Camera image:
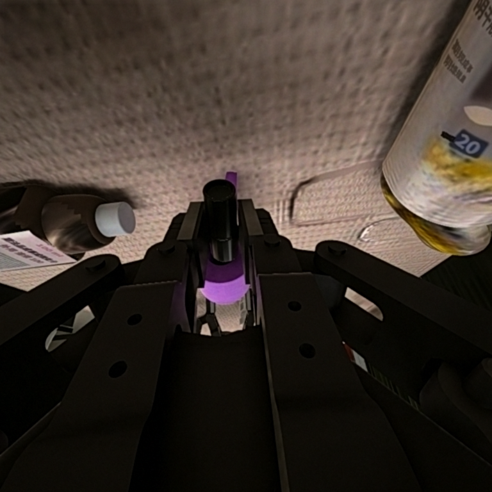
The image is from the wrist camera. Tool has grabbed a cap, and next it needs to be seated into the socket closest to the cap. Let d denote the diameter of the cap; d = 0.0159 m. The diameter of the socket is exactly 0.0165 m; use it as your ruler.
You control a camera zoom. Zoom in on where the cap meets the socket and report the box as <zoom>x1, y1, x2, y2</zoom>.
<zoom>150, 160, 270, 280</zoom>
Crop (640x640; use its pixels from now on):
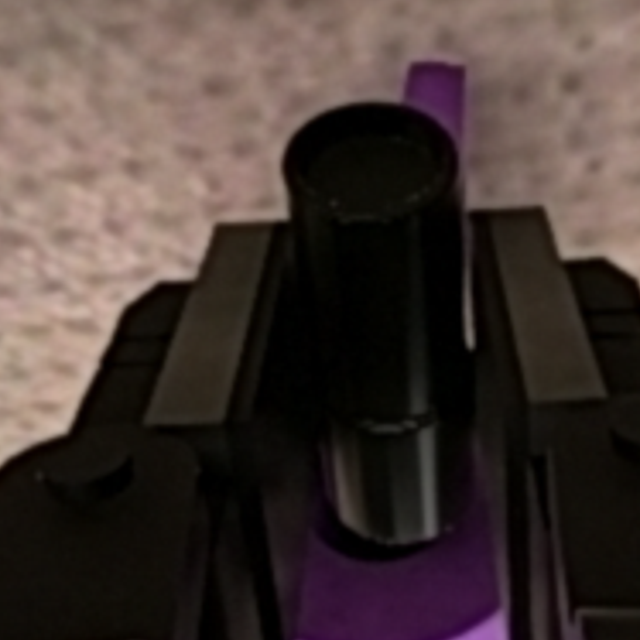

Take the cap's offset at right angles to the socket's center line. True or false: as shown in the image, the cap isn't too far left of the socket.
True

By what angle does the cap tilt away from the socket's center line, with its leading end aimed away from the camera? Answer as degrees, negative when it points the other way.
-6

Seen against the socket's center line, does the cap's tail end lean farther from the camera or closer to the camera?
farther
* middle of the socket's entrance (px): [379, 490]
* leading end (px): [402, 480]
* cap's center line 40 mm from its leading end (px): [373, 192]
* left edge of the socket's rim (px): [301, 500]
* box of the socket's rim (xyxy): [301, 423, 458, 562]
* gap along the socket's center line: 1.5 mm
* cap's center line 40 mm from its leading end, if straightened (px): [377, 233]
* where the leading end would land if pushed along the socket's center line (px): [403, 486]
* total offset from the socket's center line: 2.5 mm
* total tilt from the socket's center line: 6°
